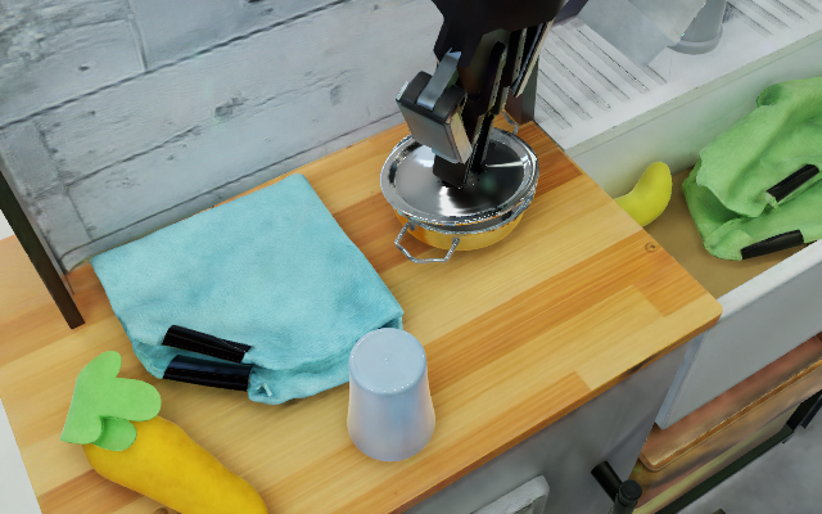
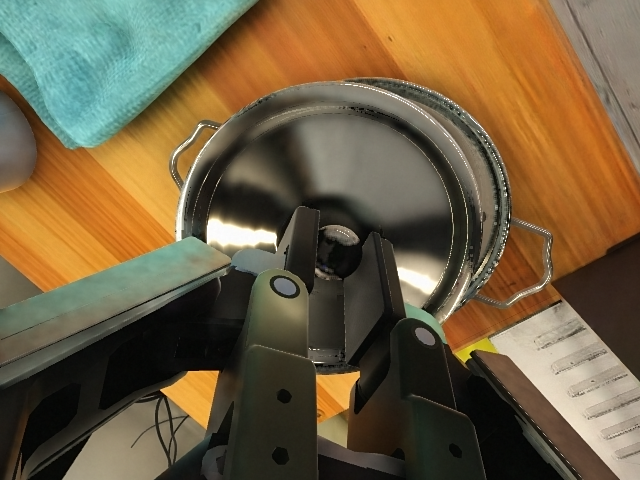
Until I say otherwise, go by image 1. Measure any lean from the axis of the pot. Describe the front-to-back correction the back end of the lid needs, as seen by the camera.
Leaning toward the camera
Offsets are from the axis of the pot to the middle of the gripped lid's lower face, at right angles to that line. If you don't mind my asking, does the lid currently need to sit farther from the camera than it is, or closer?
farther
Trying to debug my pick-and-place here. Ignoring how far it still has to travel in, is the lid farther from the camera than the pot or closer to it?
Closer
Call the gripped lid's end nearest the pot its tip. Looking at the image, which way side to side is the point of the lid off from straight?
Right
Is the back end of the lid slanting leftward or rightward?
It slants leftward.
